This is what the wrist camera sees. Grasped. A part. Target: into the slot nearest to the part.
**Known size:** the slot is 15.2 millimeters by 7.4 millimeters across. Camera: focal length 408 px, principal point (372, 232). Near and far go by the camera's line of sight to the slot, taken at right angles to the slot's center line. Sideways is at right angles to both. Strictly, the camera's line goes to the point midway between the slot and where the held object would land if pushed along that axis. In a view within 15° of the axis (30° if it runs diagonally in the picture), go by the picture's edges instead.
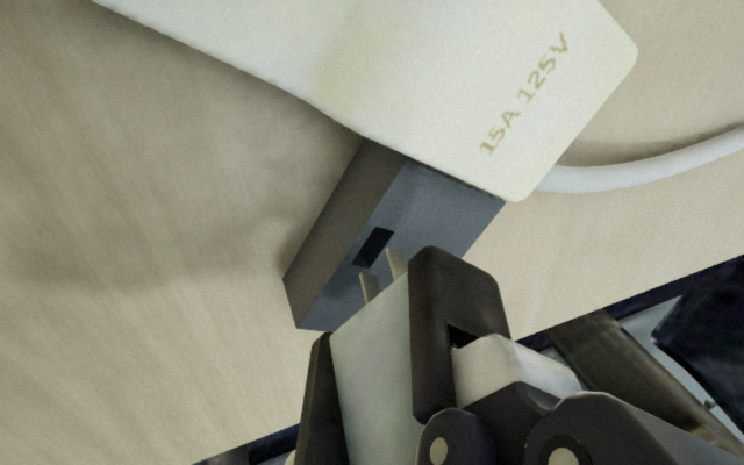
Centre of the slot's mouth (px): (372, 248)
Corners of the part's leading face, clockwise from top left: (358, 273), (387, 246), (404, 251), (374, 277)
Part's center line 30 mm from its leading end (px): (406, 362)
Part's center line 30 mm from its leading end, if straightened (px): (427, 345)
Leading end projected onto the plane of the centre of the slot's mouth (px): (371, 246)
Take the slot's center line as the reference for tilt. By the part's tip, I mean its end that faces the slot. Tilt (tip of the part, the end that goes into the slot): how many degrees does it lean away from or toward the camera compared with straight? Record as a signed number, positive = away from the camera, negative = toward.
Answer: -7.5°
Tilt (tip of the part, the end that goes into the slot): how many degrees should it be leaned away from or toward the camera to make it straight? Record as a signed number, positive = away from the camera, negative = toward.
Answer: 7.5°
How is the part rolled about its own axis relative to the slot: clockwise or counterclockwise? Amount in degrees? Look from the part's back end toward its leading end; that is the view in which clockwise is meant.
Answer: Clockwise, 1.3 degrees
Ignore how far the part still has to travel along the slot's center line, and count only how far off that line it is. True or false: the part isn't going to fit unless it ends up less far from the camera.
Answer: False
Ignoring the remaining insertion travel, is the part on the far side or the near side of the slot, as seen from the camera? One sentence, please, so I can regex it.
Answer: It is on the near side.
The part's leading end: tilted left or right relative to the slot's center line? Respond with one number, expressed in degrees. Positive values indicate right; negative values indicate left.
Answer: +12.3
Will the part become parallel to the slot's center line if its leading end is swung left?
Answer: Yes
